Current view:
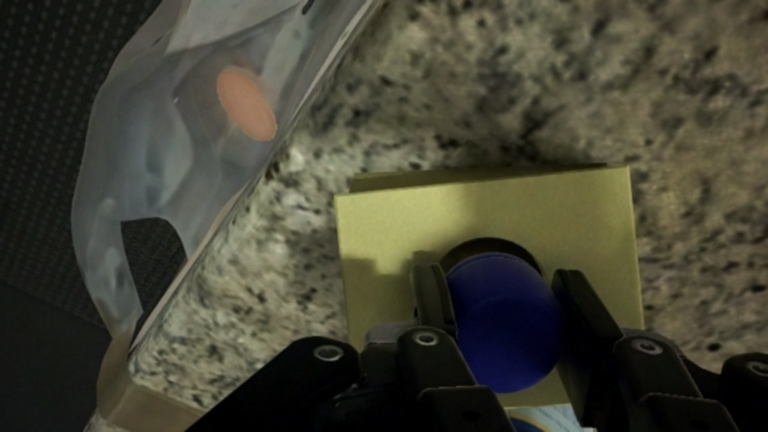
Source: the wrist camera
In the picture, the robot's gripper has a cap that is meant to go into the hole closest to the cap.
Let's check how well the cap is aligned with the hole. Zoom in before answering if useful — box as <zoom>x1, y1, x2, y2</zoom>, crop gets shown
<zoom>370, 180, 580, 390</zoom>
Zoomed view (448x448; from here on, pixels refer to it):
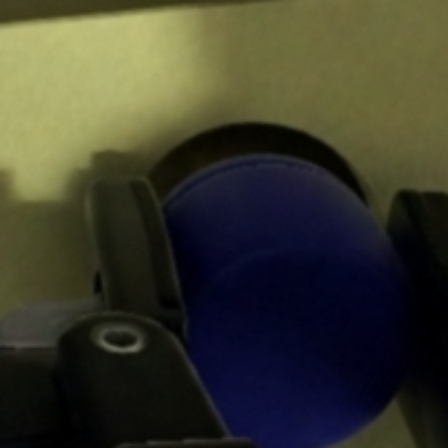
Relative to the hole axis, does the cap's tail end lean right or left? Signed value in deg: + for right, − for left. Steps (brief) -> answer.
Leading end at (253, 259)
20 mm back along its center line: (285, 337)
If it were straight, that would be at (263, 285)
The difference has a component of 23.0 px right
At about 9.05 px/mm, that's 23.0 / 9.05 = 2.5 mm
Its tail end leans asin(2.5 / 20) = 7° that way, so its leading end points left
Final answer: 7
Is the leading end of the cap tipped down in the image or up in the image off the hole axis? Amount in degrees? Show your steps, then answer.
Leading end at (253, 259)
20 mm back along its center line: (285, 337)
If it were straight, that would be at (263, 285)
The difference has a component of 52.6 px down in the image
At about 8.9 px/mm, that's 52.6 / 8.9 = 5.9 mm
Its tail end leans asin(5.9 / 20) = 17° that way, so its leading end points up in the image
Final answer: up, 17 degrees
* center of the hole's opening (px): (253, 254)
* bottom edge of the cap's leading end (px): (247, 363)
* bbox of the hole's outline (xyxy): [120, 122, 389, 387]
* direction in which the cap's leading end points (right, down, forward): [-0.02, -0.31, 0.95]
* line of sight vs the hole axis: 9 degrees
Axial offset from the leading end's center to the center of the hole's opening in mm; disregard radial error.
Can't tell exactly from nearly end-on: probably 0 to 9 mm. A look from the side would settle it.
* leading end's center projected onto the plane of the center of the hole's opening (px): (252, 253)
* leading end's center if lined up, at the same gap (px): (255, 260)
